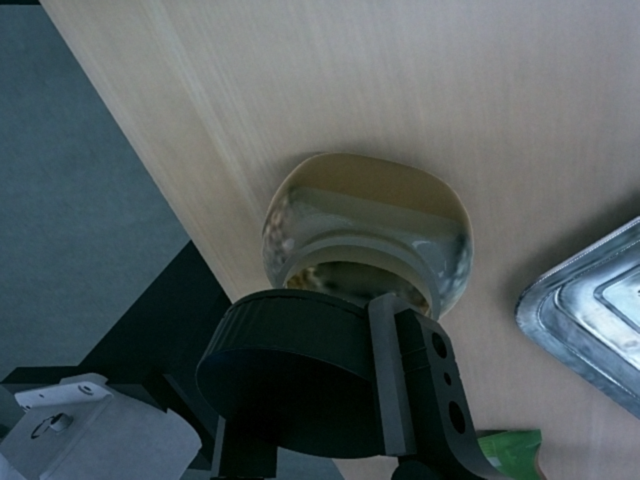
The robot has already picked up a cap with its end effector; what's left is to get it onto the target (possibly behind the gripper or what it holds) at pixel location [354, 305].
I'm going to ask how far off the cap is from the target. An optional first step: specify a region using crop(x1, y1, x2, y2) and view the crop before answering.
crop(110, 90, 500, 480)
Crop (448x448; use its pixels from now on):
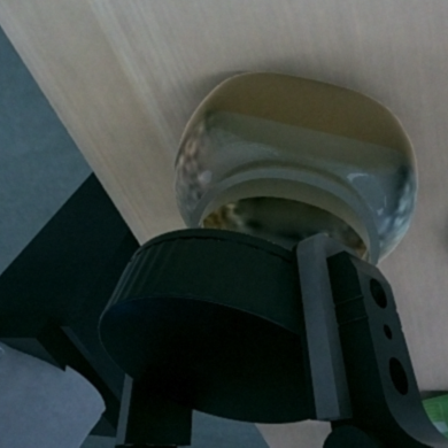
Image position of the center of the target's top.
(280, 247)
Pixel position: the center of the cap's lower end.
(231, 303)
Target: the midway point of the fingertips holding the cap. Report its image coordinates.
(233, 292)
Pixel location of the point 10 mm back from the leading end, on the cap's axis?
(223, 335)
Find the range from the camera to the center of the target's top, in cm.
13.2 cm
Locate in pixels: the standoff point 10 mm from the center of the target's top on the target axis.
(277, 269)
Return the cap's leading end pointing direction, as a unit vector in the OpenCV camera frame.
[0.21, -0.62, 0.76]
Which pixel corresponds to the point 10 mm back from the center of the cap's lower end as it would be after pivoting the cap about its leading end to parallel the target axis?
(224, 334)
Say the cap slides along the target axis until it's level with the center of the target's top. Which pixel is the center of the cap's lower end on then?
(245, 249)
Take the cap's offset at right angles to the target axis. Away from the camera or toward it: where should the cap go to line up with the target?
Toward it
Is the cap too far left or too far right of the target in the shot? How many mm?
Left, 11.5 mm
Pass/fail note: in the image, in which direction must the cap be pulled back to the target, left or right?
Right
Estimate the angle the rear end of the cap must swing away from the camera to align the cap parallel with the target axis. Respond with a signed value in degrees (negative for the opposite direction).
-5
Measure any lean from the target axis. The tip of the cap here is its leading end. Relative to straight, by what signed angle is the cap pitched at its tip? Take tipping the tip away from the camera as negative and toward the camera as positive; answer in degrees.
+5°
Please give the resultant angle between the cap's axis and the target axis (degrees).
5
